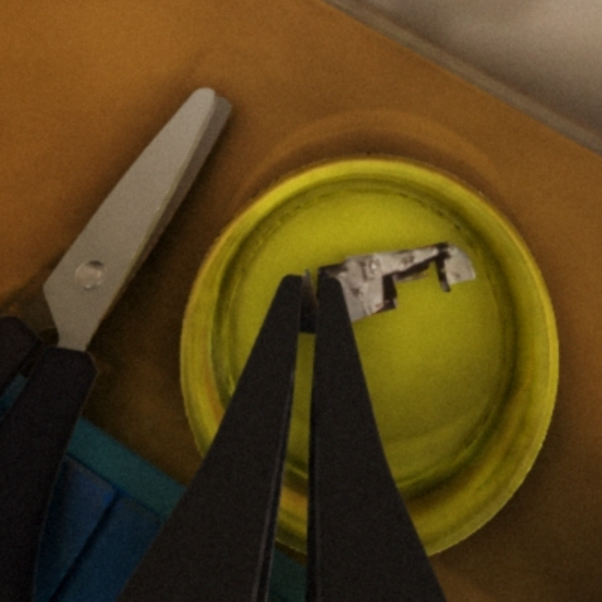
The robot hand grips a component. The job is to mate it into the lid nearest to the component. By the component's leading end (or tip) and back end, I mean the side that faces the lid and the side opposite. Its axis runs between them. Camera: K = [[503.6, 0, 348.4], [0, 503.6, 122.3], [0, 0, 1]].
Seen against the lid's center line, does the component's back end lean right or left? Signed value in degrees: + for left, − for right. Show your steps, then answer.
Leading end at (305, 293)
10 mm back along its center line: (304, 296)
If it were straight, that would be at (304, 297)
The difference has a component of 0.3 px left
At about 5.74 px/mm, that's 0.3 / 5.74 = 0.1 mm
Its back end leans asin(0.1 / 10) = 1° that way, so its leading end points right
So: 1

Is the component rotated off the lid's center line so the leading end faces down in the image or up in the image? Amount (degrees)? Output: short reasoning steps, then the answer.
Leading end at (305, 293)
10 mm back along its center line: (304, 296)
If it were straight, that would be at (304, 297)
The difference has a component of 0.7 px up in the image
At about 6.04 px/mm, that's 0.7 / 6.04 = 0.1 mm
Its back end leans asin(0.1 / 10) = 1° that way, so its leading end points down in the image
So: Down, 1°

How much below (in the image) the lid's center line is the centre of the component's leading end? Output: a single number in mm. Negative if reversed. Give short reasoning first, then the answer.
Leading end at (305, 293), lid at (374, 339)
Gap along the axis ≈ 1.0 mm
Pushed straight in, it lands at (305, 293)
Its miss has a component of 46.5 px up in the image
Scale that way ≈ 5.48 px/mm
Offset = 46.5 / 5.48 = 8.5 mm
So: -8.5

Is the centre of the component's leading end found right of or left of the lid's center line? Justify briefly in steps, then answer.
Leading end at (305, 293), lid at (374, 339)
Gap along the axis ≈ 1.0 mm
Pushed straight in, it lands at (305, 293)
Its miss has a component of 68.9 px left
Scale that way ≈ 5.13 px/mm
Offset = 68.9 / 5.13 = 13.4 mm
So: Left

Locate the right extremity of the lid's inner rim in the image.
(549, 337)

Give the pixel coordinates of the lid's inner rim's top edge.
(371, 161)

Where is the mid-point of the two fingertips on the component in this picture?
(310, 291)

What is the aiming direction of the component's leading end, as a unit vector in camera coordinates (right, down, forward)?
[-0.07, 0.27, 0.96]

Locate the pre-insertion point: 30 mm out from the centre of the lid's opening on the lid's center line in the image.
(400, 373)

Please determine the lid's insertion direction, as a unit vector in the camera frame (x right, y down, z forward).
[-0.07, 0.26, 0.96]
